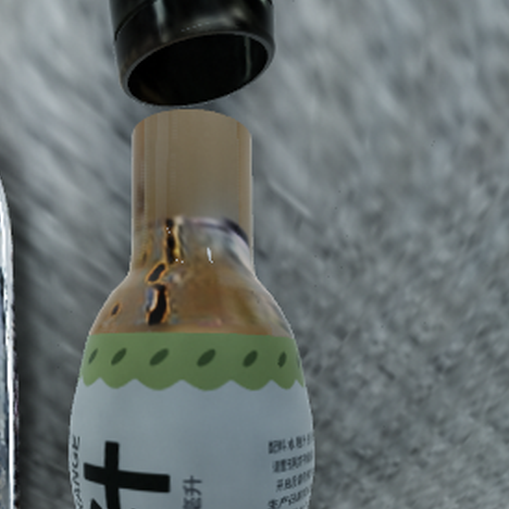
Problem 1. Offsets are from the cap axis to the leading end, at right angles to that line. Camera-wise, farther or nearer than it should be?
Farther

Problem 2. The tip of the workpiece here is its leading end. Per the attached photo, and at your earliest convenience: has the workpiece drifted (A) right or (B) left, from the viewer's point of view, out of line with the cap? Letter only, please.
B

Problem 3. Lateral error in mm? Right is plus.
-3 mm

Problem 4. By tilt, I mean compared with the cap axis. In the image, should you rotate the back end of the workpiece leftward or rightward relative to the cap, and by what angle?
Rightward, 8.5°

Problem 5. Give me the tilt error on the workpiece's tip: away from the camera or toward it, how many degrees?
Away from the camera, 6.6°
